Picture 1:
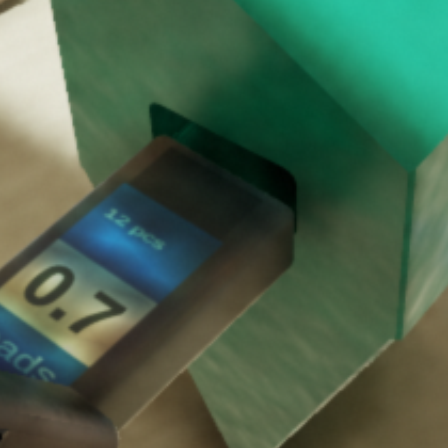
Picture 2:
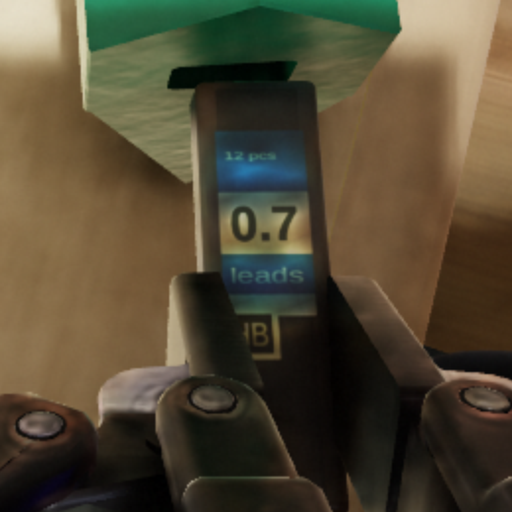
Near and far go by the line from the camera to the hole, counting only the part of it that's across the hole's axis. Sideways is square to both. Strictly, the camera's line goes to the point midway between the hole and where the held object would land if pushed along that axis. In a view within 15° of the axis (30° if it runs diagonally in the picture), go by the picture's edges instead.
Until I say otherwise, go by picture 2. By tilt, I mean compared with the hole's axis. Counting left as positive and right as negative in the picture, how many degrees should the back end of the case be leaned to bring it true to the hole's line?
-2°
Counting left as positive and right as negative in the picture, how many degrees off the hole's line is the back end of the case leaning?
2°
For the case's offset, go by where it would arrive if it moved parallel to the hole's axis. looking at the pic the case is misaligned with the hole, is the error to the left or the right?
to the right
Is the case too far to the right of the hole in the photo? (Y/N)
Y
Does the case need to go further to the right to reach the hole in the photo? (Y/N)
N
